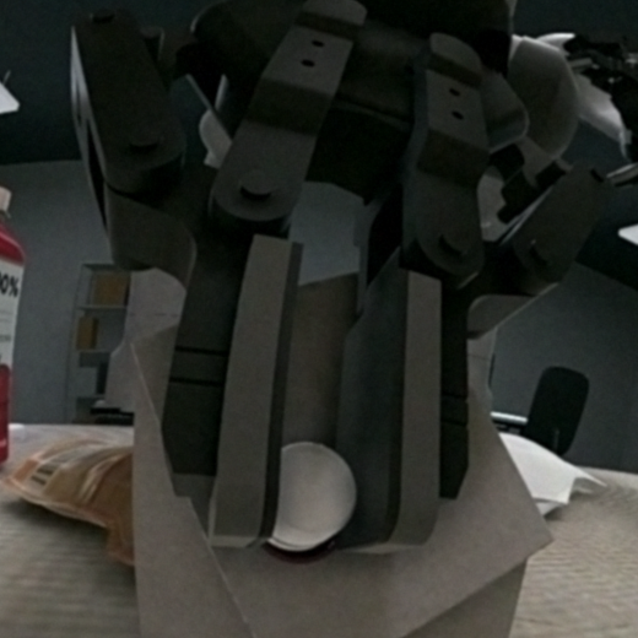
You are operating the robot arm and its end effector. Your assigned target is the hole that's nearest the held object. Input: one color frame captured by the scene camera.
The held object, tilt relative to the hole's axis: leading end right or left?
Left
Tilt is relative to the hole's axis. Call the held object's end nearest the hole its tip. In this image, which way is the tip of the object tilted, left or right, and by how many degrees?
Left, 7 degrees
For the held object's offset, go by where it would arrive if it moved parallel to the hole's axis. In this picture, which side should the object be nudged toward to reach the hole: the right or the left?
It should be nudged toward the right.
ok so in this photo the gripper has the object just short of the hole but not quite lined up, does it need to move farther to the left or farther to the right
farther to the right
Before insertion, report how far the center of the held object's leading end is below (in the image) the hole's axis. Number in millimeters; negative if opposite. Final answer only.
0.6
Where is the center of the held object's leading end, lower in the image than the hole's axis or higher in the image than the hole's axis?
Lower
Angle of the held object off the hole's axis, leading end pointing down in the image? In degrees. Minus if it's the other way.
-1
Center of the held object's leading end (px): (294, 503)
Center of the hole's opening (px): (299, 514)
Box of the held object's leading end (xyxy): [248, 458, 339, 550]
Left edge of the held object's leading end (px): (248, 498)
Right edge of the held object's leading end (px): (339, 508)
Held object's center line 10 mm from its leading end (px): (311, 487)
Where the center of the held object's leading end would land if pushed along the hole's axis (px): (289, 517)
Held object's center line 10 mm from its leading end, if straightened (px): (302, 484)
